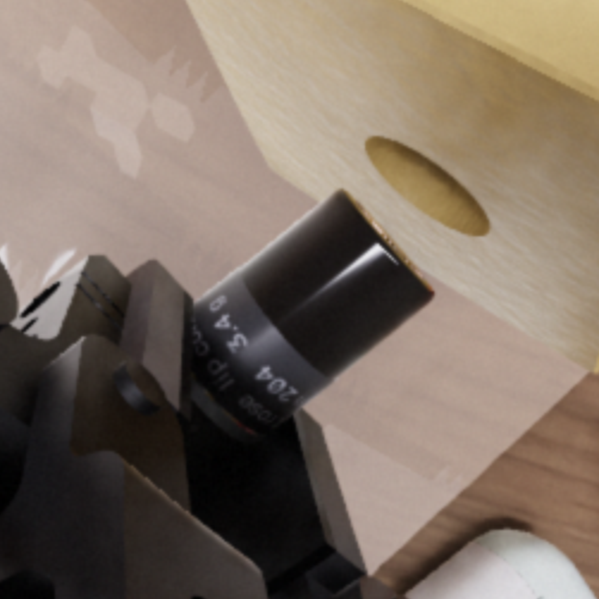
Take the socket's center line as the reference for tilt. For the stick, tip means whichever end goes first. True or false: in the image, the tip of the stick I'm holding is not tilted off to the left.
True
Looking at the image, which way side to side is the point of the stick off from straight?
Right
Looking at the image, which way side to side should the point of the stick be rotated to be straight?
Left
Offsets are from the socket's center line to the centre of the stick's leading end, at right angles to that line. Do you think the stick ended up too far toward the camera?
Yes
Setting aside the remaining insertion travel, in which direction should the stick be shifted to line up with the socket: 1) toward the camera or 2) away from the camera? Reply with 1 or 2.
2
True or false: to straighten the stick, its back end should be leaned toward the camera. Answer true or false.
true
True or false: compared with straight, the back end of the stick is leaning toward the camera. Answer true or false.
false
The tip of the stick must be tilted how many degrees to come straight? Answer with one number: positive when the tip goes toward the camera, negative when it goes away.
-16°
